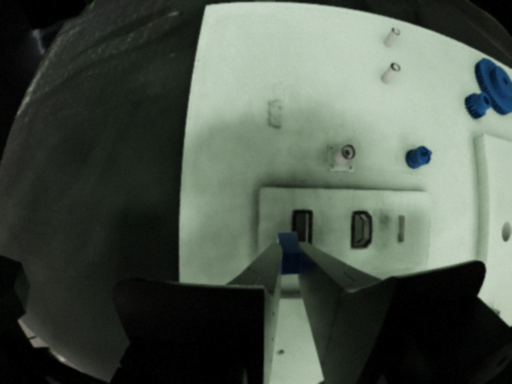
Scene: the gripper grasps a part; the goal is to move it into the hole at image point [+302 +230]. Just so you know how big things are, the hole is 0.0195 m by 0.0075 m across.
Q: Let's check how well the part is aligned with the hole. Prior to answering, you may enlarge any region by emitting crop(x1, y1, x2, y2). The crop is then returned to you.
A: crop(220, 210, 330, 320)
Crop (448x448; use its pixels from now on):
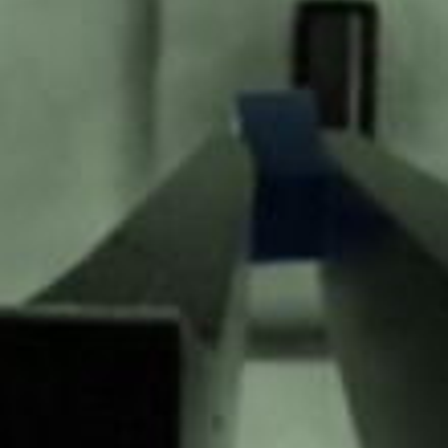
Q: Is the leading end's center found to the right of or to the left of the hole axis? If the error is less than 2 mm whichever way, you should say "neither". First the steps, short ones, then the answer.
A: Leading end at (265,153), hole at (334,84)
Gap along the axis ≈ 9.3 mm
Pushed straight in, it lands at (260,143)
Its miss has a component of 73.9 px to the left
Scale that way ≈ 7.09 px/mm
Offset = 73.9 / 7.09 = 10.4 mm
Answer: left
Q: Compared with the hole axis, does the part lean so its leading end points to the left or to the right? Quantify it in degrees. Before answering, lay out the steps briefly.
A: Leading end at (265,153)
20 mm back along its center line: (280,200)
If it were straight, that would be at (278,181)
The difference has a component of 2.5 px to the right
At about 9.03 px/mm, that's 2.5 / 9.03 = 0.3 mm
Its tail end leans asin(0.3 / 20) = 1° that way, so its leading end points to the left
Answer: left, 1°
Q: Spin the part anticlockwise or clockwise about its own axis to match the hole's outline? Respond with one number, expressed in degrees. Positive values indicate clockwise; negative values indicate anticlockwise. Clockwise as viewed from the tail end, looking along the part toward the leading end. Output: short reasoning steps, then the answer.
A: Across its leading end, its midline runs from (241,154) to (289,152)
Matched to the hole, that would run from (241,153) to (289,154)
So it's rolled about 3° anticlockwise
Answer: 3
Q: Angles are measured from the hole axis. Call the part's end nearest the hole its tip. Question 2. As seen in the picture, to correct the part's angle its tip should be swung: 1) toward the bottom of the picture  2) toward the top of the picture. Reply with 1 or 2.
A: 1
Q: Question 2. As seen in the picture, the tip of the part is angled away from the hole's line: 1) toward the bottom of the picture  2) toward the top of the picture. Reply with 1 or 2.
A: 2
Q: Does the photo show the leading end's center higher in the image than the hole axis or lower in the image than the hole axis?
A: lower
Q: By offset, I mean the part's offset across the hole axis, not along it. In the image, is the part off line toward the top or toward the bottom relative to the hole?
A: Toward the bottom
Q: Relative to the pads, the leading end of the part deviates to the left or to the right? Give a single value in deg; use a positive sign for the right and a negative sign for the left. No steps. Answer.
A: 0
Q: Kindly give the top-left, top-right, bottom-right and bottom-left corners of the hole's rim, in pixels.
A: (309,14), (362,15), (358,152), (305,152)
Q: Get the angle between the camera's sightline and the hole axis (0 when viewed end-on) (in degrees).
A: 10°
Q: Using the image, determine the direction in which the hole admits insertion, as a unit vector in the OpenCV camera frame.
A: [0.05, 0.08, 1.00]
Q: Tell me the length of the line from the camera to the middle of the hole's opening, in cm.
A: 13.7 cm
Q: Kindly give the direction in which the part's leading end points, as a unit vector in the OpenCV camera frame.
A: [0.03, -0.03, 1.00]
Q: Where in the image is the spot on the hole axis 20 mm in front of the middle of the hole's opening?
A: (358,97)
